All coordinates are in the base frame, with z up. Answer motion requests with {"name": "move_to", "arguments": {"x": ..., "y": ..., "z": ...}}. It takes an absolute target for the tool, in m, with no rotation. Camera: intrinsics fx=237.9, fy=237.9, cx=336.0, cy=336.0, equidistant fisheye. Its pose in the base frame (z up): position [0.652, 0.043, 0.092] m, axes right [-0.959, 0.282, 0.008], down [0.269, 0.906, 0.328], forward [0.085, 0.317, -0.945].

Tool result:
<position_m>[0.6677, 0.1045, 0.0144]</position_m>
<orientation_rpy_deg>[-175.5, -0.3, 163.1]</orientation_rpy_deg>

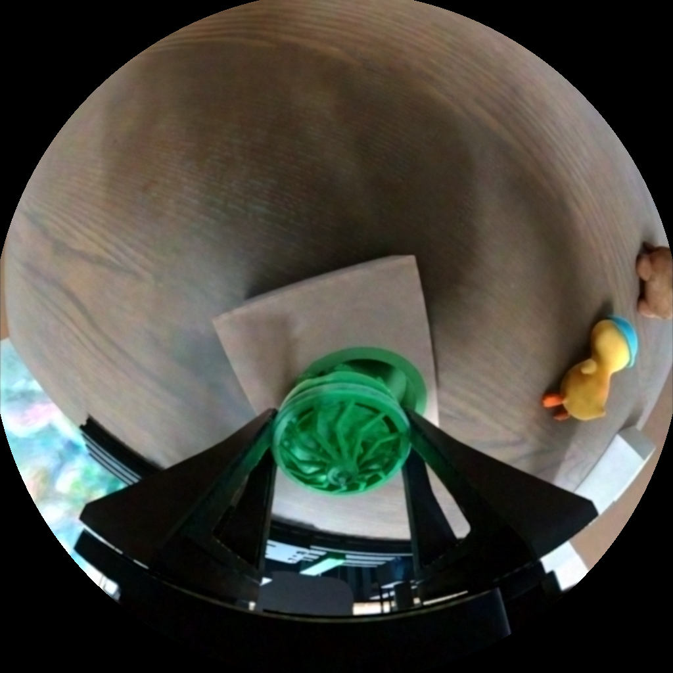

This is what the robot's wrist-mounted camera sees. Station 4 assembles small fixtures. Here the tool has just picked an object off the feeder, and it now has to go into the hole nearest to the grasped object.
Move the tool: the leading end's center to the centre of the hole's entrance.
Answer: {"name": "move_to", "arguments": {"x": 0.6588, "y": 0.1066, "z": 0.0107}}
